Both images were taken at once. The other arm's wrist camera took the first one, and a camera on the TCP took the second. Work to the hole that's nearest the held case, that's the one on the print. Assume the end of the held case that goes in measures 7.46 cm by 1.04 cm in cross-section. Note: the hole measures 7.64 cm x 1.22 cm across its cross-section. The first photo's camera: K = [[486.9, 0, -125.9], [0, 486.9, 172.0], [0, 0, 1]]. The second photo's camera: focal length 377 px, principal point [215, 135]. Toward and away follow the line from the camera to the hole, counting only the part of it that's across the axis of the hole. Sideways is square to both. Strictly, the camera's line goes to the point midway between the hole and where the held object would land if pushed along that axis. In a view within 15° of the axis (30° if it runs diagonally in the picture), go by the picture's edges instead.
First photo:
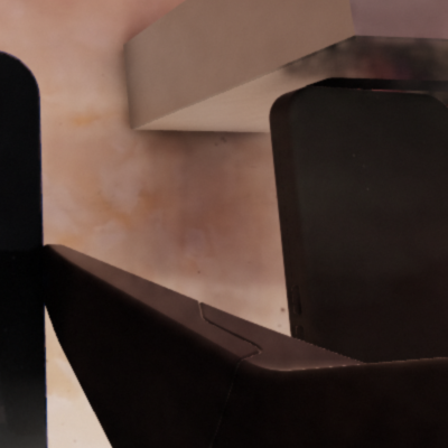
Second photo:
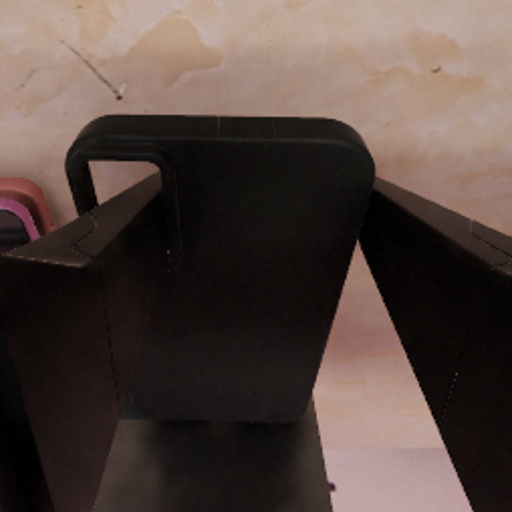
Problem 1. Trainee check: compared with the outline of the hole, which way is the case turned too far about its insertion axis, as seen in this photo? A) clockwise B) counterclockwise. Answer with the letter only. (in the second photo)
A

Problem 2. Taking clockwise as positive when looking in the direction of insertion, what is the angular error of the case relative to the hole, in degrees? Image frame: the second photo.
2°

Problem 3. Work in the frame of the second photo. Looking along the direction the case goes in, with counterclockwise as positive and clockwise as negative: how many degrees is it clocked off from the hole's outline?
-2°

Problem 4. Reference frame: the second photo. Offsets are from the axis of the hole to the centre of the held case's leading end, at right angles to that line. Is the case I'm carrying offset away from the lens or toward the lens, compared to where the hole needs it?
It's offset toward the lens.

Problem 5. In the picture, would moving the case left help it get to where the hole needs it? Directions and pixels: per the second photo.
Yes

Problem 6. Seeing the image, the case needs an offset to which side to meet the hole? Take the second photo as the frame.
The left

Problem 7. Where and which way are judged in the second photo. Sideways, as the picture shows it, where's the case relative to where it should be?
Too far right
